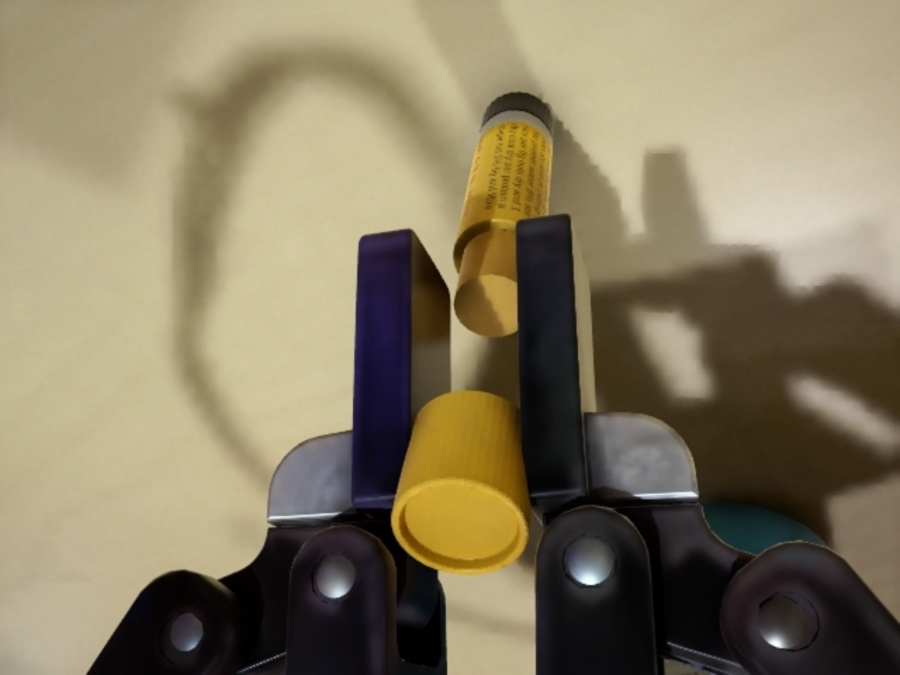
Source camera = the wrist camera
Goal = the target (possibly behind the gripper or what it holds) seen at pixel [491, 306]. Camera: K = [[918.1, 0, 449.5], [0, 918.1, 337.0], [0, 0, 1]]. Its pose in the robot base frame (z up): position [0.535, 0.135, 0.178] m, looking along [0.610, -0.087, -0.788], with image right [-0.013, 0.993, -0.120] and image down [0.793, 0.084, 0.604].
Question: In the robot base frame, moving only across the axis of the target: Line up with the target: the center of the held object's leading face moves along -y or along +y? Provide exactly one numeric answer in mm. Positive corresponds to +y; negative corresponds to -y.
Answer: -0.4
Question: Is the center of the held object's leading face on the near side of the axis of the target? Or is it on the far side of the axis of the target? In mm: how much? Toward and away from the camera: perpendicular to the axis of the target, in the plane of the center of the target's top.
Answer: Near side, 2.4 mm
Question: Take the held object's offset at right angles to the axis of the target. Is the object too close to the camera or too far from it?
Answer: Too close
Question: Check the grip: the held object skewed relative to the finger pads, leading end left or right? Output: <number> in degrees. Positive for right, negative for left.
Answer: 0
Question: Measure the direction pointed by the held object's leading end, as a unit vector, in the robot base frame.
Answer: [0.02, 0.01, -1.00]
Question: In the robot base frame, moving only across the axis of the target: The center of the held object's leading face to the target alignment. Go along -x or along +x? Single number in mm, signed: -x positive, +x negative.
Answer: -2.4
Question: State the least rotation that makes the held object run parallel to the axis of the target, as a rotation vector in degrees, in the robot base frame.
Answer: [-1, 1, 0]
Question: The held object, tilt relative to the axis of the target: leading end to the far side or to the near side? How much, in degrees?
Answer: Far side, 1°
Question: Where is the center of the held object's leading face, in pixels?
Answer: [474, 436]
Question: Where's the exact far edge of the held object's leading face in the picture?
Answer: [467, 480]
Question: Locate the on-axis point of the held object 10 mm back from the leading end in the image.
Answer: [464, 495]
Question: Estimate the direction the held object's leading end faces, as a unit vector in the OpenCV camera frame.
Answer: [0.13, -0.59, 0.80]
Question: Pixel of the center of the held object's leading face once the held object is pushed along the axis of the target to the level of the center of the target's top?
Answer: [494, 294]
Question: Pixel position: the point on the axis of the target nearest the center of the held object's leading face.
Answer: [470, 450]
